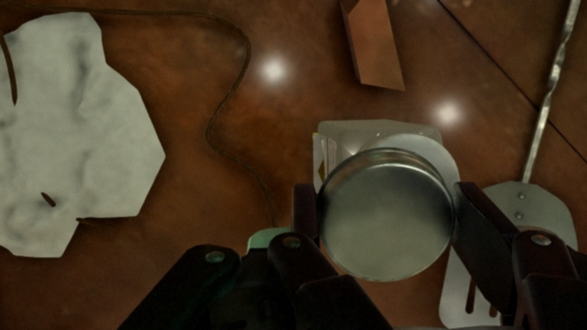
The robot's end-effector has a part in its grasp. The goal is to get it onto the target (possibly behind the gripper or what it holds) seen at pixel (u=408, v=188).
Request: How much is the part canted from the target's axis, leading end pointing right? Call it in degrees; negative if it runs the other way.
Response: 4
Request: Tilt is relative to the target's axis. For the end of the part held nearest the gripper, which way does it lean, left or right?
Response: left
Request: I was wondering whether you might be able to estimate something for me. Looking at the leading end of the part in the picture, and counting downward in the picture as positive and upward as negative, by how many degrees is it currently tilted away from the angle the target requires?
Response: -14°
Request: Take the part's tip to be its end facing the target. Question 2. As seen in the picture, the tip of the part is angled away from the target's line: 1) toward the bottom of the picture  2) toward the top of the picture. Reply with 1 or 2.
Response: 2
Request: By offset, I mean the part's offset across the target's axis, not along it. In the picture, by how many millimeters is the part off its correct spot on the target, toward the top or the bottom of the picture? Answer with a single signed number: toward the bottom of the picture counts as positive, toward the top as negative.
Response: +4.9 mm
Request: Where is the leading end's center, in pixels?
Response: (381, 209)
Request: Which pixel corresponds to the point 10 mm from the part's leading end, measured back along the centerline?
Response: (387, 223)
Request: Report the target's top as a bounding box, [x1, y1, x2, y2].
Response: [354, 134, 461, 241]
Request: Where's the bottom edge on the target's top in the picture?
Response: (406, 241)
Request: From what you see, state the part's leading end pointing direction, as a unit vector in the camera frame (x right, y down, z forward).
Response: [-0.01, -0.36, 0.93]
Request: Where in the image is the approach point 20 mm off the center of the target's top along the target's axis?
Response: (427, 199)
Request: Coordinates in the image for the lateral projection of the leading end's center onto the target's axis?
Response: (418, 194)
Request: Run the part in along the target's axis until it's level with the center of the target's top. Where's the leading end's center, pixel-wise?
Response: (373, 202)
